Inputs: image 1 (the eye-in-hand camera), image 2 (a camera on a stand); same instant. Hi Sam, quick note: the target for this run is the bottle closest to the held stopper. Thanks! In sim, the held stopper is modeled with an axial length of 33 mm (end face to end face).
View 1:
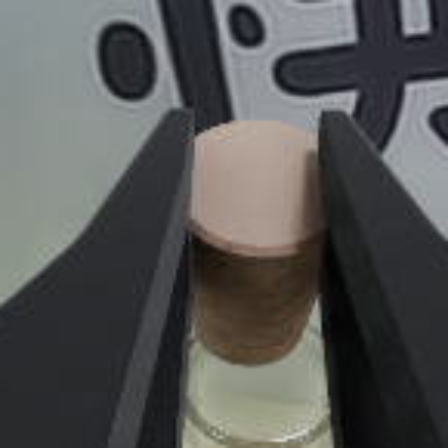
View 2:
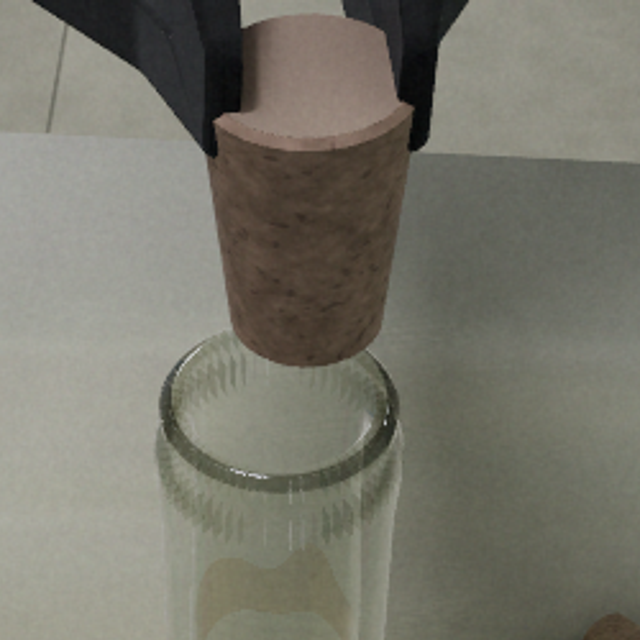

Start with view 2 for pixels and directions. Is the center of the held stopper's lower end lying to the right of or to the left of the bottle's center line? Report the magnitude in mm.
3 mm right
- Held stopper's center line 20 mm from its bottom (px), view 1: [255, 244]
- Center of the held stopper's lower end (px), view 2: [306, 320]

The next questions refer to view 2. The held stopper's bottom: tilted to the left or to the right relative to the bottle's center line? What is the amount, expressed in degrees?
1° right

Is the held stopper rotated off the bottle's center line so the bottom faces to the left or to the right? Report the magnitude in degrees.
1° right
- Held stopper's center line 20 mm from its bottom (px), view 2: [307, 178]
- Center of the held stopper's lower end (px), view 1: [248, 322]

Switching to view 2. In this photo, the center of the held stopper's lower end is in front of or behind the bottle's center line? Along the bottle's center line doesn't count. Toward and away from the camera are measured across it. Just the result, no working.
In front

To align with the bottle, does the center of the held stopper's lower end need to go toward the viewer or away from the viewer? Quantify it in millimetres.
1 mm away
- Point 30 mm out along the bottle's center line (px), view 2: [284, 198]
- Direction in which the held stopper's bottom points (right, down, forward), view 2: [0.07, 0.72, 0.69]
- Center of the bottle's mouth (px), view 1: [262, 375]
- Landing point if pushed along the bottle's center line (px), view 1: [245, 366]
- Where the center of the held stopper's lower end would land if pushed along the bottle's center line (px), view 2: [303, 406]

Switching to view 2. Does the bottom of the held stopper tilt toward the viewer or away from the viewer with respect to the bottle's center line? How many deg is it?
1° toward

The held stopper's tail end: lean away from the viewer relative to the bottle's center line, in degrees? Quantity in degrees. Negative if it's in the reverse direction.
+1
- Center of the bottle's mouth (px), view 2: [278, 397]
